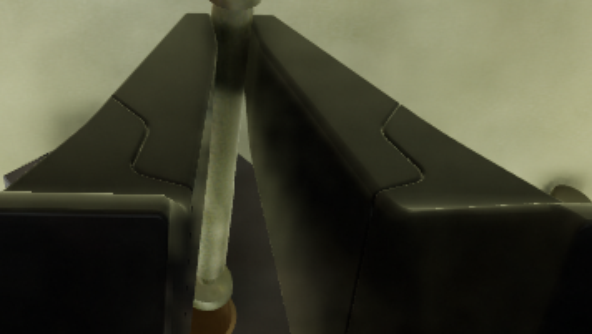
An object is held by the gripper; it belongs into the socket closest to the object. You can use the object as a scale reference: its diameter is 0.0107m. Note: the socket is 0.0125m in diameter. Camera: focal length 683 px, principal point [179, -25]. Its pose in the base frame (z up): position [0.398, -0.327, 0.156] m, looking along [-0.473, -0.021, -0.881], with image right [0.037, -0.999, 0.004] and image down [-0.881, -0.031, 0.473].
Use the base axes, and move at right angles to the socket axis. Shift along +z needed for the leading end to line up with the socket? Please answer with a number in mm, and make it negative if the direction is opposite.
4.3
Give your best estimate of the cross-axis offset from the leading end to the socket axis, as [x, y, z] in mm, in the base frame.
[-0.1, 1.3, 4.3]
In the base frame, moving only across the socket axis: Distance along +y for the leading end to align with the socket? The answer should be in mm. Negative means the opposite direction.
1.3
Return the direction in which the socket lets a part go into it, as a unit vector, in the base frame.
[-1.00, -0.08, 0.00]
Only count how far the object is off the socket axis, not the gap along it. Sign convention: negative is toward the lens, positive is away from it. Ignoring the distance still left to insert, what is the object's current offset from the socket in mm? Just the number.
4.3
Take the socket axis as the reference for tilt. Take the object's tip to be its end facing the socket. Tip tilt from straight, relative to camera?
2.6° away from the camera.
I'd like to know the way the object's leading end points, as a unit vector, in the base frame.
[-1.00, 0.00, -0.04]
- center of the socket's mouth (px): [199, 314]
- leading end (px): [205, 291]
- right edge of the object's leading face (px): [230, 291]
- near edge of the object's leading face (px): [206, 315]
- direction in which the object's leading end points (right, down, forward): [-0.04, 0.86, 0.51]
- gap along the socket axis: 1.2 mm
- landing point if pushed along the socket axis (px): [205, 295]
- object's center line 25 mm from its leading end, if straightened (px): [202, 200]
